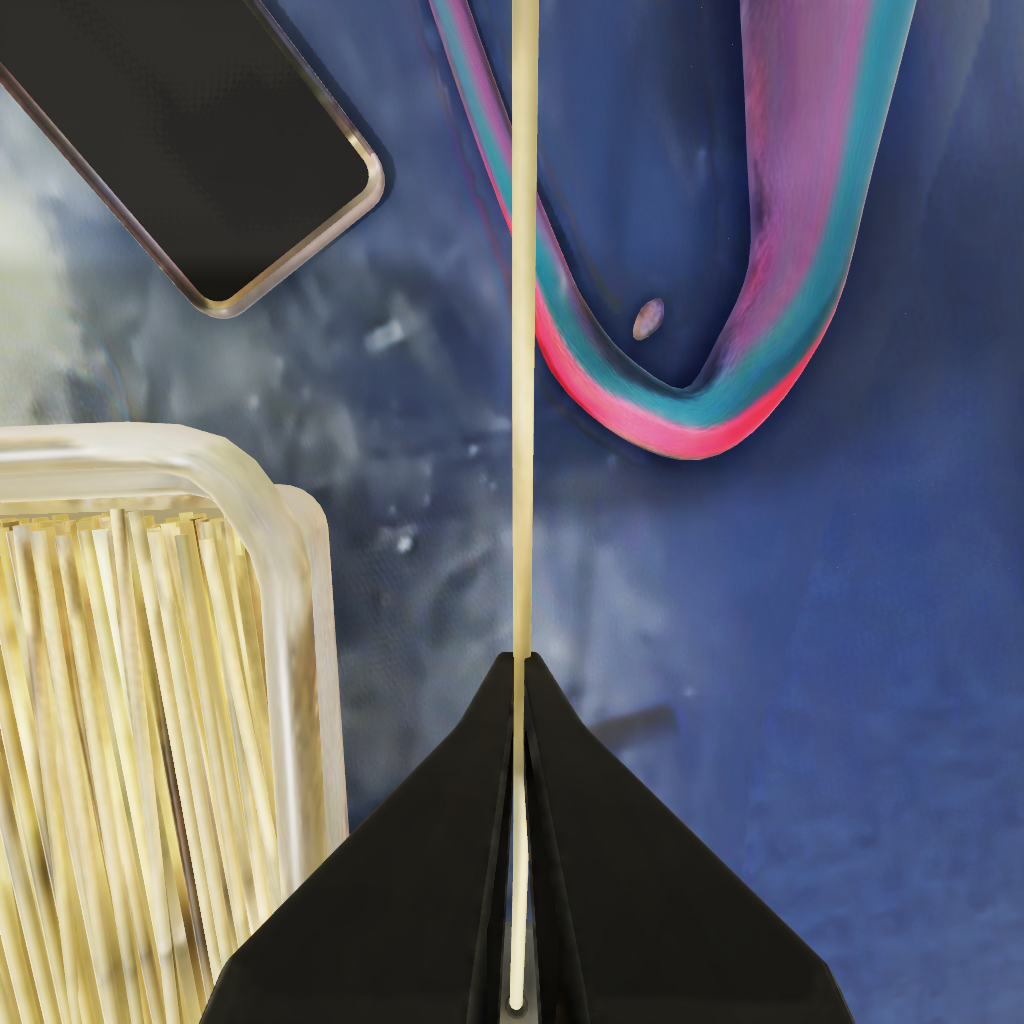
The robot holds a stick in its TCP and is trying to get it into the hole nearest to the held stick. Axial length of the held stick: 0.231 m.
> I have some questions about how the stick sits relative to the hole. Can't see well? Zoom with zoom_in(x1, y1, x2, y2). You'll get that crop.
zoom_in(460, 924, 560, 1024)
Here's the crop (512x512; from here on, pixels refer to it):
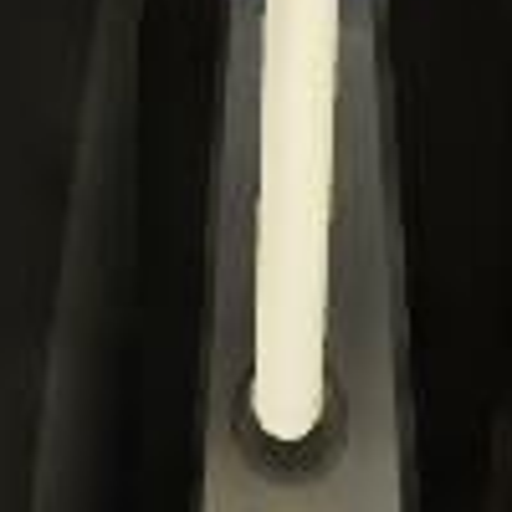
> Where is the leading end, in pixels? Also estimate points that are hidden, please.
(288, 397)
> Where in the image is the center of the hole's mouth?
(290, 417)
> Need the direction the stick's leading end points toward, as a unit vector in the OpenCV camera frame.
[0.00, 0.94, 0.34]
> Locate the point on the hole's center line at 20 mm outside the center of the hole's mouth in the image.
(291, 206)
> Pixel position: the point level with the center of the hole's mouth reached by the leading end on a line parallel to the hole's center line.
(288, 423)
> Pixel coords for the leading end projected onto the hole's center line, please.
(290, 390)
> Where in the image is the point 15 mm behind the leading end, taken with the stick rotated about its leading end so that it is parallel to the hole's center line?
(288, 239)
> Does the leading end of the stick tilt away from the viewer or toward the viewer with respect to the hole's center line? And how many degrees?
2° toward
